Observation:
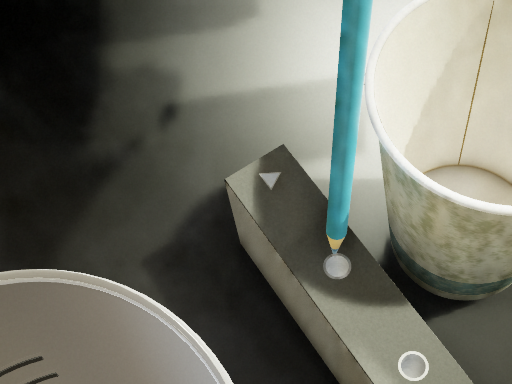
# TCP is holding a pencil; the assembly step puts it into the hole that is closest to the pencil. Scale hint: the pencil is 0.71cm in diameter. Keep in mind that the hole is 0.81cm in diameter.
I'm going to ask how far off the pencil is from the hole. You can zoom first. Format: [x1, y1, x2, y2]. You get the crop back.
[290, 190, 390, 290]
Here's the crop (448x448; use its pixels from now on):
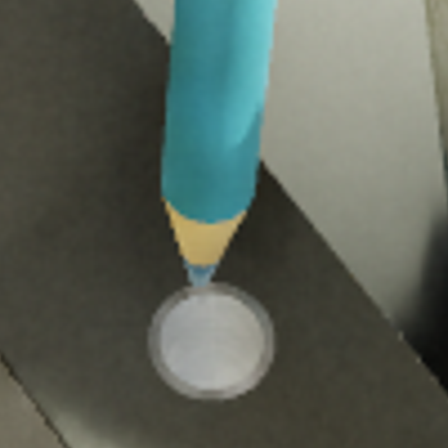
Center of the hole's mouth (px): (211, 340)
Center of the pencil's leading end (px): (198, 283)
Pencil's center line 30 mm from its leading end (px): (218, 69)
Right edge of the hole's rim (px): (263, 341)
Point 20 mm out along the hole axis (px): (212, 238)
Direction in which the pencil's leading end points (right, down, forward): [0.03, 0.58, 0.82]
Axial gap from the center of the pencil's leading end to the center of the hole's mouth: 2.4 mm
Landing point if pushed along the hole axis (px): (198, 295)
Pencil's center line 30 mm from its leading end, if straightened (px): (198, 118)

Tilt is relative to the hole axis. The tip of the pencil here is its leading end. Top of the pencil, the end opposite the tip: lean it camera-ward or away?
Camera-ward

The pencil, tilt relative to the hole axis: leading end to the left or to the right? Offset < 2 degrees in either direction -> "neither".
Left

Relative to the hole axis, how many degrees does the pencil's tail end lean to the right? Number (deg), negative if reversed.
3

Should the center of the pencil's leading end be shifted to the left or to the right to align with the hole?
Right

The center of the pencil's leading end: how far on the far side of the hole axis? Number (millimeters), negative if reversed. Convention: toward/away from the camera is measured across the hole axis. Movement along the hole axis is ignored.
3.9

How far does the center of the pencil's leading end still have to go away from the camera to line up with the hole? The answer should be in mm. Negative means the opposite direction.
-3.9
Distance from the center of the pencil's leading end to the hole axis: 4.0 mm
